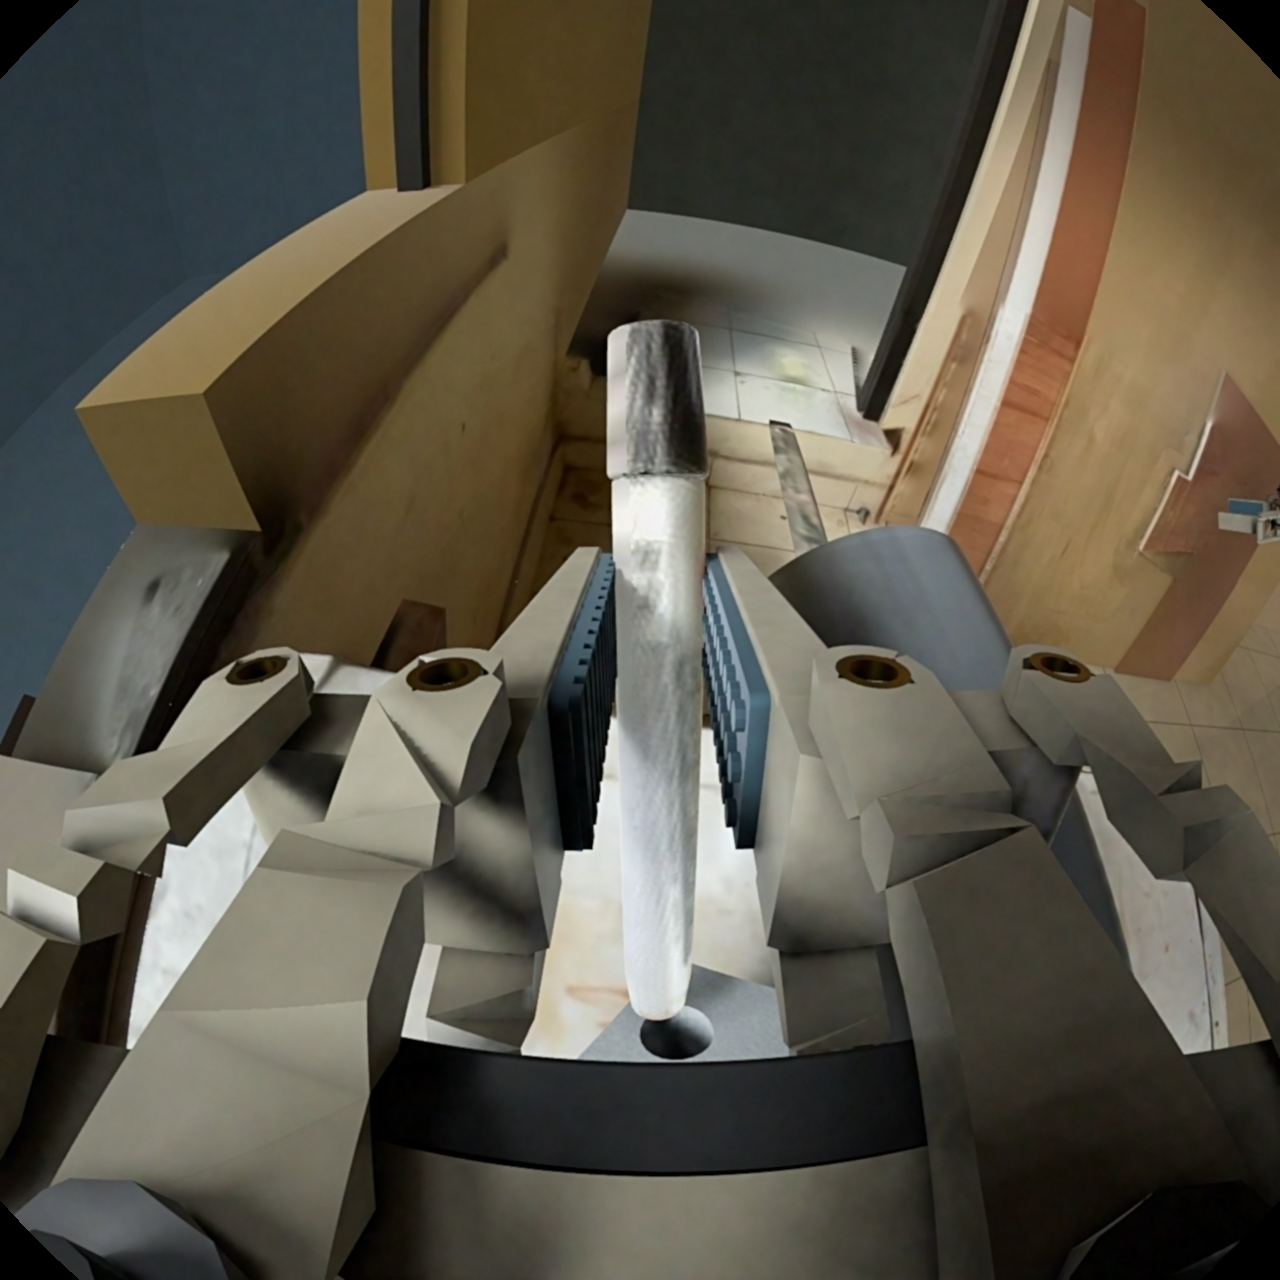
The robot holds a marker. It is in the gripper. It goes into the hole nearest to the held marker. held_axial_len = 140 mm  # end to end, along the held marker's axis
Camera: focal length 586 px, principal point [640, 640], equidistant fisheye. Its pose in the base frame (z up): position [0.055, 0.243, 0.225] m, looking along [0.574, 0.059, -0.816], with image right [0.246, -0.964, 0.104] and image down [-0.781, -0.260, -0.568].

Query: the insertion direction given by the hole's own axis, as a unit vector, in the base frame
[-0.64, -0.27, -0.72]
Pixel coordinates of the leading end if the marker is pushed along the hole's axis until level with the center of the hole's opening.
[657, 1022]
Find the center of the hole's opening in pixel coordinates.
[675, 1031]
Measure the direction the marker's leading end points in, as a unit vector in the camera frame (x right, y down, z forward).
[0.01, 0.98, 0.21]
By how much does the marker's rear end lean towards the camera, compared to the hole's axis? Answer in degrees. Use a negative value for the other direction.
1
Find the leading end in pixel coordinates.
[657, 1002]
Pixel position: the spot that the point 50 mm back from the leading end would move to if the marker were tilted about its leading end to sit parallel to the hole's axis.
[653, 827]
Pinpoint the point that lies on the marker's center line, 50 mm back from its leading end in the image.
[657, 828]
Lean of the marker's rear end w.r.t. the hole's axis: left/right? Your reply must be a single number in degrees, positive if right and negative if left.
1
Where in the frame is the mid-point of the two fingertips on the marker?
[659, 606]
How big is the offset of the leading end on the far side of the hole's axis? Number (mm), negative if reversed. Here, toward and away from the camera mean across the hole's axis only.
3
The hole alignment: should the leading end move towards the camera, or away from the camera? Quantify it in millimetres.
towards, 3 mm
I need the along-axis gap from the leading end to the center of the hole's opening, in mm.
8 mm
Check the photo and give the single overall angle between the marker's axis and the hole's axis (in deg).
1°
